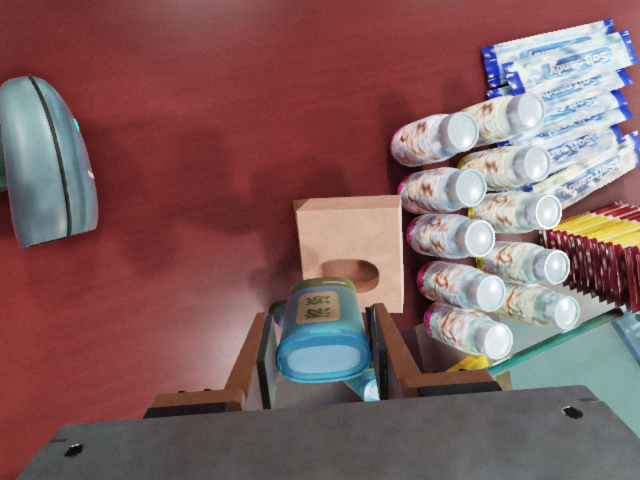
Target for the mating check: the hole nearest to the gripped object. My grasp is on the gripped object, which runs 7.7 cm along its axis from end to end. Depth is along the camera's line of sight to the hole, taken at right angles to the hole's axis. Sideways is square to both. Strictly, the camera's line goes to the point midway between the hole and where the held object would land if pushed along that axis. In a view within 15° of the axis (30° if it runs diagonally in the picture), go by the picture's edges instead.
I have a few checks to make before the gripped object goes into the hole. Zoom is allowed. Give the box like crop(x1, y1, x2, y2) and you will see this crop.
crop(200, 190, 420, 410)
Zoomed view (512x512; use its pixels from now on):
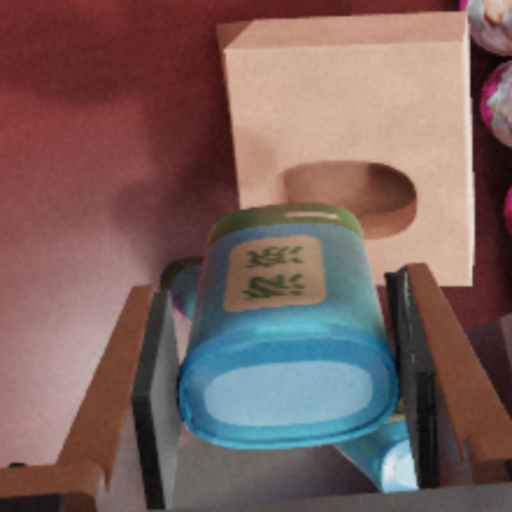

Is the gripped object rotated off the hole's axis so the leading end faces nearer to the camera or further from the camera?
Further

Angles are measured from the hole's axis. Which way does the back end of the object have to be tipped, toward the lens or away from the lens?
Away from the lens

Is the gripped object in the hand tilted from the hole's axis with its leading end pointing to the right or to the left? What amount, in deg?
Left, 9°

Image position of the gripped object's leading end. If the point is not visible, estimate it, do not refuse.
[285, 243]

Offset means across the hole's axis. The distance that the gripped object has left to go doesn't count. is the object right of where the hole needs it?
no

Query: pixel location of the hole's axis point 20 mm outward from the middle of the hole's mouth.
[331, 229]

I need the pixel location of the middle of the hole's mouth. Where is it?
[342, 201]

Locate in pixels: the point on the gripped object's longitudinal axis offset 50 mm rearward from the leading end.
[287, 329]

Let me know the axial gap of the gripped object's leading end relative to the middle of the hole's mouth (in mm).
38 mm

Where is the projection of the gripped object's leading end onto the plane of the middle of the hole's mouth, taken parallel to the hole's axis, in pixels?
[311, 188]
